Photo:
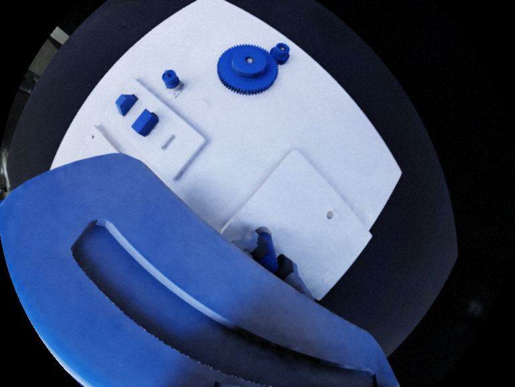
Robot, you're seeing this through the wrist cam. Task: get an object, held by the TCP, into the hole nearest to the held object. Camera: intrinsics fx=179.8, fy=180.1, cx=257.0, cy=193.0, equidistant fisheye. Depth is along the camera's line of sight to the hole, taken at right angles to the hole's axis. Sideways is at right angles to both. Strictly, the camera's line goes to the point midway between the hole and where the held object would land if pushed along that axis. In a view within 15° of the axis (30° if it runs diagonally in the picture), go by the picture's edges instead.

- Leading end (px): (263, 239)
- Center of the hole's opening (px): (262, 235)
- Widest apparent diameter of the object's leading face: 17 px
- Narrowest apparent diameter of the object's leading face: 15 px
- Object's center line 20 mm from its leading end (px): (264, 248)
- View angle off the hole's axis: 22°
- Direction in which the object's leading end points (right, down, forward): [-0.02, -0.13, 0.99]
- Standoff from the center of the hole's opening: 3 mm
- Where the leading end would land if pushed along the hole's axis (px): (262, 238)
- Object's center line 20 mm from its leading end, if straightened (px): (268, 248)
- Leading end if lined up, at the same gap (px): (263, 236)

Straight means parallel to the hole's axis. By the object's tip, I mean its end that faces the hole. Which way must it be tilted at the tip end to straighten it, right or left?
left

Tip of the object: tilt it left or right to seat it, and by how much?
Left by 9°

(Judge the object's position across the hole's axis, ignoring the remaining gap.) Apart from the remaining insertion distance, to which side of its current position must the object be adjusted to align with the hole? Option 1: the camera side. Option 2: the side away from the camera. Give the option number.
1
